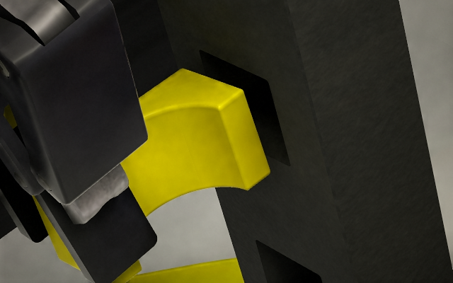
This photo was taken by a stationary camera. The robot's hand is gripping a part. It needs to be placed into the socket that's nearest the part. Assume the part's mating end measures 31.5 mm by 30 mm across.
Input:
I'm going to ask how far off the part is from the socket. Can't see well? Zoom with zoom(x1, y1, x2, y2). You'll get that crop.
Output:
zoom(100, 0, 340, 240)
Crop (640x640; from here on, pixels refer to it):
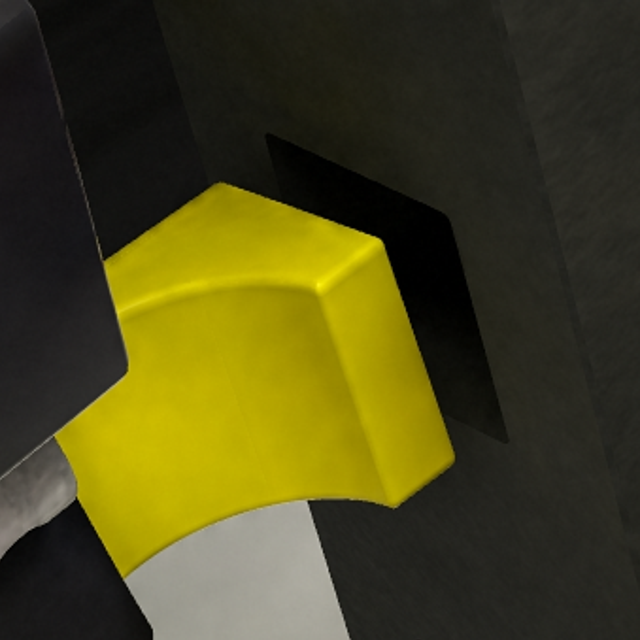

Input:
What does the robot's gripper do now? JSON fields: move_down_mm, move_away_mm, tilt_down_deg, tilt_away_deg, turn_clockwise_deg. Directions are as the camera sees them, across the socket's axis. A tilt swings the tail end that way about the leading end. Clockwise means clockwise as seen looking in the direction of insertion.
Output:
{"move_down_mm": 0.2, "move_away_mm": -0.5, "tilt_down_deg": 0, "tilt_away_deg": 1, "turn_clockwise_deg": 5}

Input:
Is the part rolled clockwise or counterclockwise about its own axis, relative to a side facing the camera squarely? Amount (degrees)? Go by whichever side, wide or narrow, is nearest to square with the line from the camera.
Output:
35° clockwise

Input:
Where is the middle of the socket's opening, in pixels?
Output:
(384, 289)

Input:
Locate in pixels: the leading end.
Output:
(340, 320)

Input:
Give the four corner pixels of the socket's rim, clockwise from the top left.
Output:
(258, 124), (448, 215), (512, 454), (326, 356)

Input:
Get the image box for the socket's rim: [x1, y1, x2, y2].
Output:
[258, 124, 512, 454]

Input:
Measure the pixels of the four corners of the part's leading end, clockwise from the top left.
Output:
(216, 171), (386, 235), (464, 469), (296, 397)

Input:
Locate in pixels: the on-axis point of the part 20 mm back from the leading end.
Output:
(205, 418)

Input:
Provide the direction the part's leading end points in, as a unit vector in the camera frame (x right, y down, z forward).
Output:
[0.73, -0.54, 0.43]

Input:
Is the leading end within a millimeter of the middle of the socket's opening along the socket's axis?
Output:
no

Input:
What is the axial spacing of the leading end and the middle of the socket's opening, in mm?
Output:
6.4

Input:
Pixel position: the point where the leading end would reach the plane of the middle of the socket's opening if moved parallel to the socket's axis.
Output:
(382, 288)

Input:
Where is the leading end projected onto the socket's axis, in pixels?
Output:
(342, 320)
